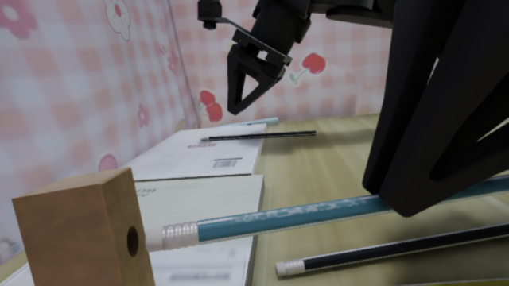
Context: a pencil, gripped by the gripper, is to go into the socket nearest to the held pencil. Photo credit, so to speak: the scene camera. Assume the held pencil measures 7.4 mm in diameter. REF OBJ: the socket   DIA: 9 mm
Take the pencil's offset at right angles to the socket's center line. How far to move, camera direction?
2 mm away from the camera.
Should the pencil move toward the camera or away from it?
away
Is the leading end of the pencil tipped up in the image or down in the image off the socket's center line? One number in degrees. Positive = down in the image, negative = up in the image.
-3
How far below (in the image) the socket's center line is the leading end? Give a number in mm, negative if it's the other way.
+1
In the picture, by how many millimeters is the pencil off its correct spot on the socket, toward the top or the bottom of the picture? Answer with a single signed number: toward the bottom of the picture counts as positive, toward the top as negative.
+1 mm
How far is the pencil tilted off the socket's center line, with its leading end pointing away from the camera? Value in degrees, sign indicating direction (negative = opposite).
-4
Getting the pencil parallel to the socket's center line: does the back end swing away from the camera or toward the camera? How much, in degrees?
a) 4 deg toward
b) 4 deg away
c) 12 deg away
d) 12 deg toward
a
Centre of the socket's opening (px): [133, 241]
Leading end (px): [146, 240]
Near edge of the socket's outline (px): [127, 242]
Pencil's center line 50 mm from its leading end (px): [303, 216]
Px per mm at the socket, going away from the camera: 1.3
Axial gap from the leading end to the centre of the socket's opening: 5 mm
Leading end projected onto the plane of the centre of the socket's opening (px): [130, 244]
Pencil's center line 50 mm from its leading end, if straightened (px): [305, 207]
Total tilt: 5 deg
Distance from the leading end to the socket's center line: 2 mm
